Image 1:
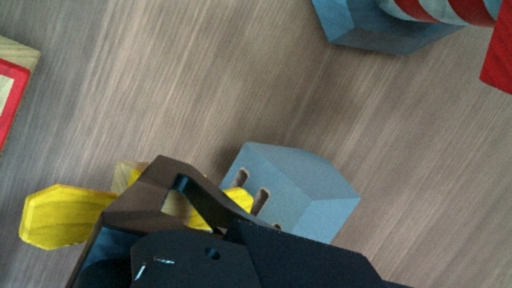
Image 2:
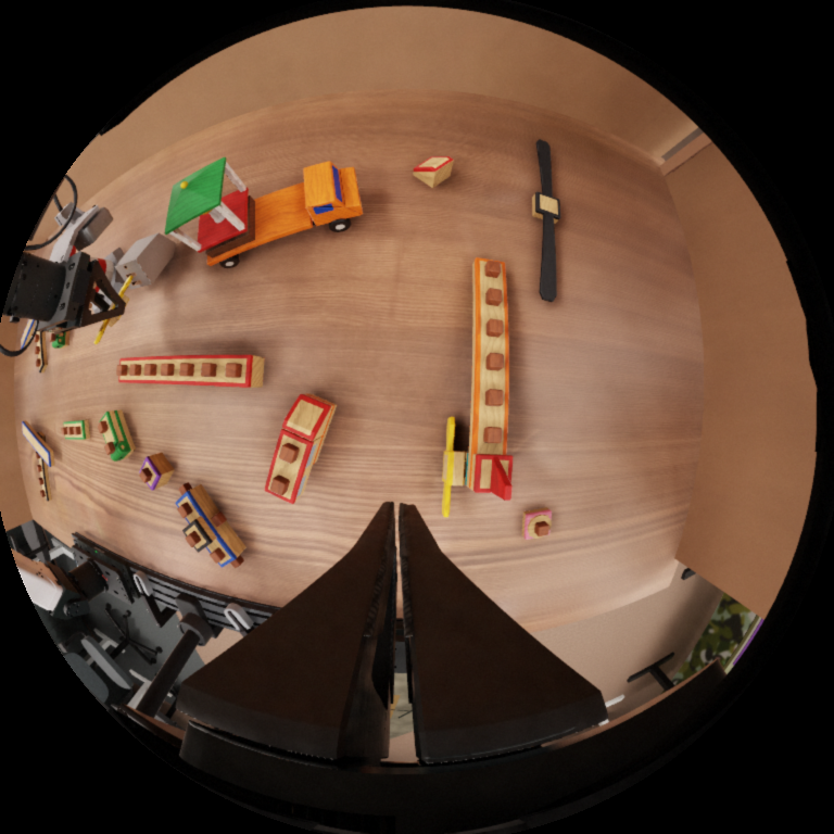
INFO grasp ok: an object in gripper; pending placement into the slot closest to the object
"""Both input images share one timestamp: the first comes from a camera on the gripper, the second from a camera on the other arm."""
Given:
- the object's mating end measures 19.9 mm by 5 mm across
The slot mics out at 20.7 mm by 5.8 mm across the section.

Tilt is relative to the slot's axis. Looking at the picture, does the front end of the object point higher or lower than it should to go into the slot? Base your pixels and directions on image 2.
higher

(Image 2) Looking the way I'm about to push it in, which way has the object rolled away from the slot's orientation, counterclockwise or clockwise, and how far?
Counterclockwise, 18°.

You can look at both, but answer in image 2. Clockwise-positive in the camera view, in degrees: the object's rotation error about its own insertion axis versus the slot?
-18°

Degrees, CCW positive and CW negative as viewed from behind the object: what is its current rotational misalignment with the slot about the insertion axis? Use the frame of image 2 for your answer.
18°

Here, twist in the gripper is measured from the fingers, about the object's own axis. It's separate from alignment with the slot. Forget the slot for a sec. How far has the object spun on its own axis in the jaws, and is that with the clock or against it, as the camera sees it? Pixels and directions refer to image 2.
18 degrees against the clock

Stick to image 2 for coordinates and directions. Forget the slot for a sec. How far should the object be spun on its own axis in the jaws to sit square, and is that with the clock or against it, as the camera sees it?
18 degrees with the clock

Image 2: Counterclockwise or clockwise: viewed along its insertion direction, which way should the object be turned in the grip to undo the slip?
It should be turned clockwise in the grip.

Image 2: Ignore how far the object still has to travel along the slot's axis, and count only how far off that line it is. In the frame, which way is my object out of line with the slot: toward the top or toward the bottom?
bottom
